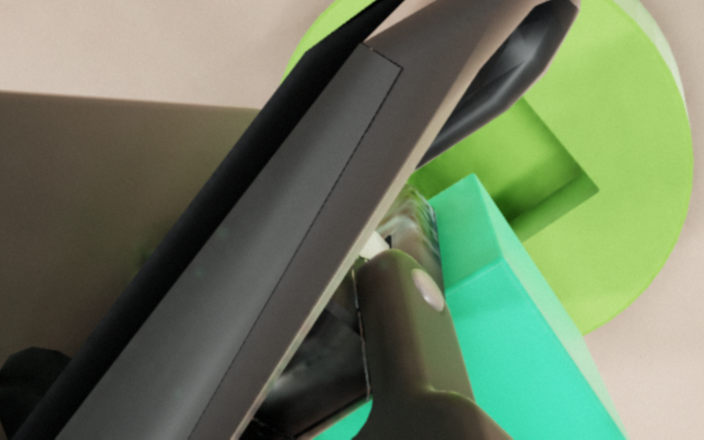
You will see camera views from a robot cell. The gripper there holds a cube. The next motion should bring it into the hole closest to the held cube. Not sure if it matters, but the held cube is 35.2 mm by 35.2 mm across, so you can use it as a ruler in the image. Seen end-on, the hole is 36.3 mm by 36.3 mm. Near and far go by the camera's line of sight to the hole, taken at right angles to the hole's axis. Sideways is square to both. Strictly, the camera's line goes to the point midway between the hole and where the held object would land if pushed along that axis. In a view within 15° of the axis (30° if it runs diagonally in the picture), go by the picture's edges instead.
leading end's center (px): (439, 307)
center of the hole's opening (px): (464, 171)
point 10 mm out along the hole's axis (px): (453, 189)
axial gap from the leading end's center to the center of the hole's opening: 27.5 mm
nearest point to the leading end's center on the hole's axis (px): (431, 225)
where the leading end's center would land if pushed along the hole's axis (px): (469, 244)

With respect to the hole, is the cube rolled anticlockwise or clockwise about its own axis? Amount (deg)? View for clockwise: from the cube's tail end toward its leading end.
8° clockwise

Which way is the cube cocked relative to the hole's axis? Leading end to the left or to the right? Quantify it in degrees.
14° left

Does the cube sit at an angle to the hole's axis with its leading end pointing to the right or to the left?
left

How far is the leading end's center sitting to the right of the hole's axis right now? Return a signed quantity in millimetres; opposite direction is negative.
7.6

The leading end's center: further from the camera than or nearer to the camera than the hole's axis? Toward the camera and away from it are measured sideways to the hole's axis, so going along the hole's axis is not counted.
further

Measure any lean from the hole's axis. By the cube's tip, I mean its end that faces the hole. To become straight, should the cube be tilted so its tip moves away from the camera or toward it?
It should be tilted so its tip moves toward the camera.

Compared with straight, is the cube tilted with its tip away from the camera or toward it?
It's tilted with its tip away from the camera.
